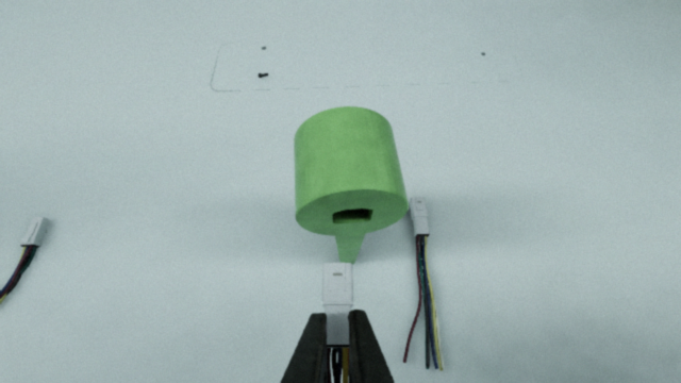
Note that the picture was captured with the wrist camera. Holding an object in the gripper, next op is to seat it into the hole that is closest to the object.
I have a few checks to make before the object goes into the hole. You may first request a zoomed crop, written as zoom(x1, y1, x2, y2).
zoom(230, 163, 450, 383)
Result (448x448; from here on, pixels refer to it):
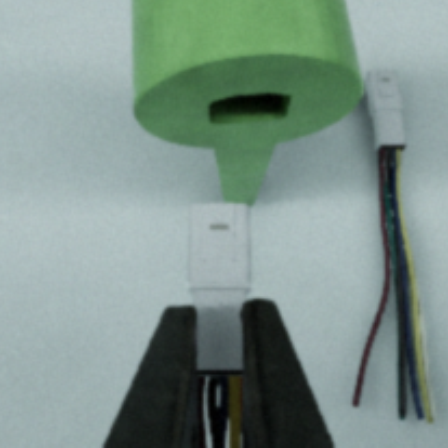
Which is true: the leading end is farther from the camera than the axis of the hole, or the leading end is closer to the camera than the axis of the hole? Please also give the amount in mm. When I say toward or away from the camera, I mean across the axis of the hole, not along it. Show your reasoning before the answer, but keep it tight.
Leading end at (219, 207), hole at (249, 109)
Gap along the axis ≈ 20.1 mm
Pushed straight in, it lands at (211, 106)
Its miss has a component of 6.8 px closer to the camera
Scale that way ≈ 2.02 px/mm
Offset = 6.8 / 2.02 = 3.4 mm
So: closer, 3.4 mm
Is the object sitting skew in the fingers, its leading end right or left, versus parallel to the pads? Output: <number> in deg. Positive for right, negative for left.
3
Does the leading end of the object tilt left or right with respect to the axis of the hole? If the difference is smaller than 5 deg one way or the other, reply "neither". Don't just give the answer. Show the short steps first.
Leading end at (219, 207)
30 mm back along its center line: (212, 397)
If it were straight, that would be at (236, 396)
The difference has a component of 23.8 px left
At about 6.36 px/mm, that's 23.8 / 6.36 = 3.7 mm
Its back end leans asin(3.7 / 30) = 7° that way, so its leading end points right
So: right
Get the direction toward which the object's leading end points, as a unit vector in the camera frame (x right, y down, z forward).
[0.04, -0.88, 0.48]
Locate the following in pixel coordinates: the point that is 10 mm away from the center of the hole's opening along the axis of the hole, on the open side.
(254, 156)
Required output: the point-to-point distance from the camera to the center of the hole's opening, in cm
12.3 cm
